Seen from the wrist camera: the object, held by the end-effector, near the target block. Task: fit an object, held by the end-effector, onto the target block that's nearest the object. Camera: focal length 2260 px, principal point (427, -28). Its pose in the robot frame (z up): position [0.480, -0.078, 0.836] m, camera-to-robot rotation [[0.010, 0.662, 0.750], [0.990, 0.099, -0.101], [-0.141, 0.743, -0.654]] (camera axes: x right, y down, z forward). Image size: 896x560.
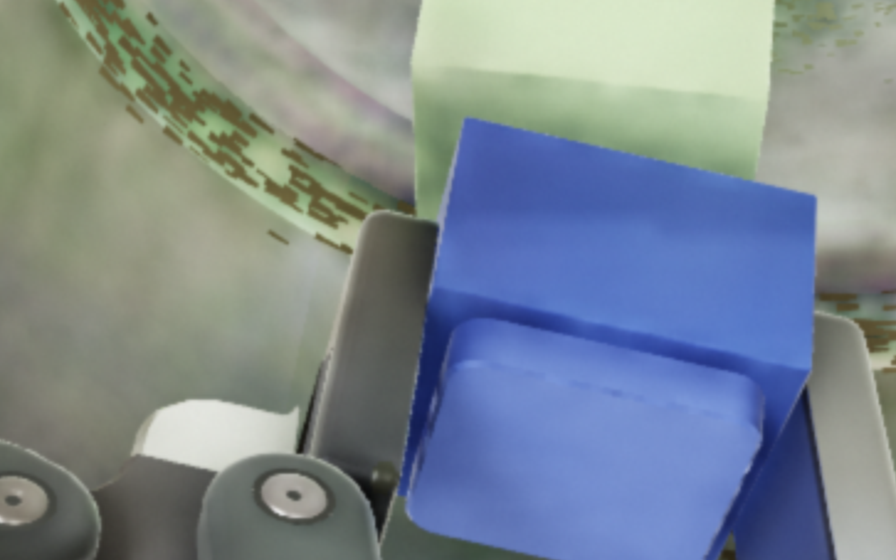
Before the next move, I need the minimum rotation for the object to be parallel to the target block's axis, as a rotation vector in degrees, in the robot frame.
[0, 5, 0]
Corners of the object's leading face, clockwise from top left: (464, 113), (818, 193), (725, 396), (407, 325)

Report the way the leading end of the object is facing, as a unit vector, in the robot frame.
[0.08, 0.01, -1.00]

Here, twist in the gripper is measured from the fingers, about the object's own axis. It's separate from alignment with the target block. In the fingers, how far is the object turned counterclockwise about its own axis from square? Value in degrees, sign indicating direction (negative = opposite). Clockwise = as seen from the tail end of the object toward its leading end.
1

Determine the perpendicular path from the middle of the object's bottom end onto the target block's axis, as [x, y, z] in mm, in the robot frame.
[-2.6, -2.7, 0.0]
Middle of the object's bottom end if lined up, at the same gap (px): (574, 243)
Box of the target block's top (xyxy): [409, 59, 771, 300]

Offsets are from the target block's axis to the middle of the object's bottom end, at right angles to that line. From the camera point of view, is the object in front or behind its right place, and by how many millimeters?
Behind, 3 mm

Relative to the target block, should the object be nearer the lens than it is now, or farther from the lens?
Nearer

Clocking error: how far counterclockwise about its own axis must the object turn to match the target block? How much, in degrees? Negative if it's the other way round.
9

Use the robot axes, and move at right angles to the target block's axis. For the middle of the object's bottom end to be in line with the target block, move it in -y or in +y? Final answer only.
-y

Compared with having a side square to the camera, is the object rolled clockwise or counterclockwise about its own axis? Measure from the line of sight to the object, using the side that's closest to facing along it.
Clockwise
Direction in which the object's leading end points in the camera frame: [0.15, -0.69, 0.71]

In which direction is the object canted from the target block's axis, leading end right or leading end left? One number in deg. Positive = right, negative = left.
1

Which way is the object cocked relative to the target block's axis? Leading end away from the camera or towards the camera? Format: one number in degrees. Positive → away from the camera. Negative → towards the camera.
4

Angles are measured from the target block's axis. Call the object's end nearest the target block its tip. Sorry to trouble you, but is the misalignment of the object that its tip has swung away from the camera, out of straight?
Yes
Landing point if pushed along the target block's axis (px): (608, 205)
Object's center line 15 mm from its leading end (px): (586, 397)
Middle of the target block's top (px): (581, 186)

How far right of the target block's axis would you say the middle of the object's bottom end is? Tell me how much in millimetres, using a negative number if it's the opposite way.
3

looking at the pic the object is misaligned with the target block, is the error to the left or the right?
to the right
